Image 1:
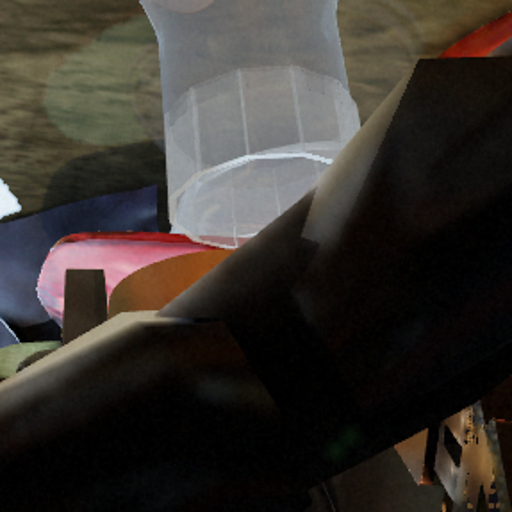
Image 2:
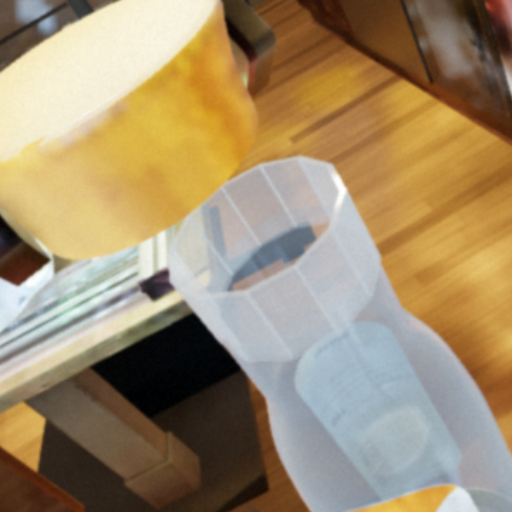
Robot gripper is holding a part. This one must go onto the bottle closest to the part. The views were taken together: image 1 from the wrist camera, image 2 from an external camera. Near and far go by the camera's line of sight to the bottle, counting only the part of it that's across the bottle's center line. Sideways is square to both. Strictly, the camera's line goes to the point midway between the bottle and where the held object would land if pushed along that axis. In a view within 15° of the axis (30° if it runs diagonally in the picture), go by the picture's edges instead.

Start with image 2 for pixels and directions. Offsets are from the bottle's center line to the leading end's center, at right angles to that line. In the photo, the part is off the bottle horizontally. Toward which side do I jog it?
The right side
